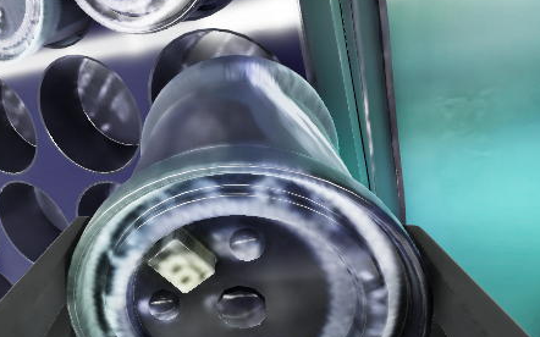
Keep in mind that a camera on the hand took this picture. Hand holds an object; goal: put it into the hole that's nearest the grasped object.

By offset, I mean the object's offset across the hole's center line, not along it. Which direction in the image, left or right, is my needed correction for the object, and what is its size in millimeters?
Left, 20.1 mm

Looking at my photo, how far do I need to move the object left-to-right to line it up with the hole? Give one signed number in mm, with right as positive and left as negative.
-20.1 mm
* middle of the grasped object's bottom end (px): (236, 141)
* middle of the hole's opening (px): (217, 104)
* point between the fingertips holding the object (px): (240, 233)
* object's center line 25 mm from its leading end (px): (238, 180)
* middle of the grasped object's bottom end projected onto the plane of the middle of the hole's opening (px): (257, 111)
